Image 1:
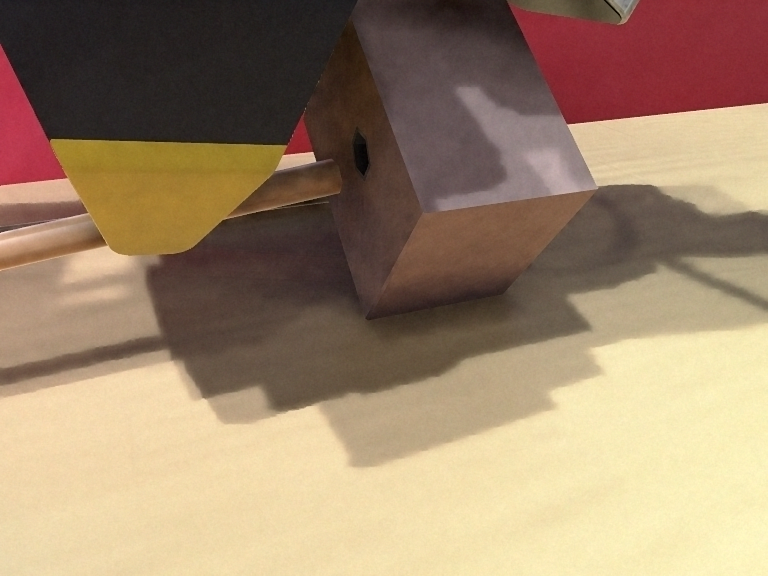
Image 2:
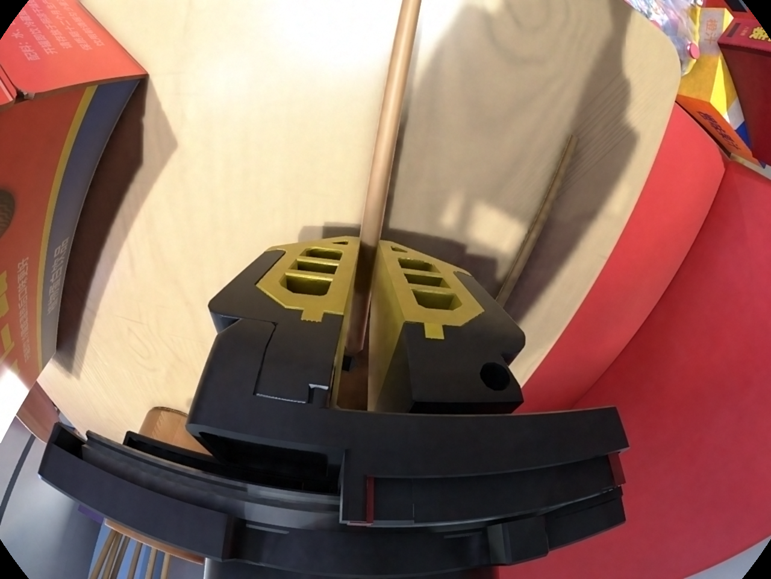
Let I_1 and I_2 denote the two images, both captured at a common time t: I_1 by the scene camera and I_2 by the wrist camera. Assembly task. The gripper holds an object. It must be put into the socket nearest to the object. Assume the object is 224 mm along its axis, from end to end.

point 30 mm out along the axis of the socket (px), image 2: (356, 310)
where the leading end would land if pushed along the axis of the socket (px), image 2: (352, 354)
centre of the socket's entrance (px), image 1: (360, 153)
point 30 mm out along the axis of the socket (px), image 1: (222, 168)

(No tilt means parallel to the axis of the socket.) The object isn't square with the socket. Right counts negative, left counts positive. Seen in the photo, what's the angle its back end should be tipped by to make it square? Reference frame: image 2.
-4.0°

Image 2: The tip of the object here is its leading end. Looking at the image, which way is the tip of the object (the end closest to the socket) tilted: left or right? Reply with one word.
right

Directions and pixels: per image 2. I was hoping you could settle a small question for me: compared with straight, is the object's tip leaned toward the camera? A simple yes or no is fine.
Yes

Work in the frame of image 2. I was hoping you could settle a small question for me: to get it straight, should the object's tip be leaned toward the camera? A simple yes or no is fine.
No
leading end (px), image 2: (353, 347)
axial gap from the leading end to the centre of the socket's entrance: 0.0049 m
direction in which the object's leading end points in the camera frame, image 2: [-0.16, 0.84, 0.51]
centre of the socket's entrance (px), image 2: (344, 362)
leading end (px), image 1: (335, 175)

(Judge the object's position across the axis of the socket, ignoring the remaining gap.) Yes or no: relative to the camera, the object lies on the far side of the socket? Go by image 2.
Yes
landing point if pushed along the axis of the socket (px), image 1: (356, 173)
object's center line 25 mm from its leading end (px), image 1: (226, 200)

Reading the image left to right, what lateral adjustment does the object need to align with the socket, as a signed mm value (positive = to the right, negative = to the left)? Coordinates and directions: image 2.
-2.3 mm

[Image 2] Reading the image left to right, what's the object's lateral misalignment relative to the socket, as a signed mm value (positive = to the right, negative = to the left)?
+2.3 mm
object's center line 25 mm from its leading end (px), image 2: (360, 299)

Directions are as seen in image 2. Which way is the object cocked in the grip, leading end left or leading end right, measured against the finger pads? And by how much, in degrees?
0.1° left

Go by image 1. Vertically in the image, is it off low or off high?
Low

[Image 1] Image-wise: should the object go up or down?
Up

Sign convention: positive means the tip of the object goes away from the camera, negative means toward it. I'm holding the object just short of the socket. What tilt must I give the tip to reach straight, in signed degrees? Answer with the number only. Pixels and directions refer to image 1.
-1.8

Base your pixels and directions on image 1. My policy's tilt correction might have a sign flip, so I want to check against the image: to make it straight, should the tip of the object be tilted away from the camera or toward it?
The tip should be tilted toward the camera.
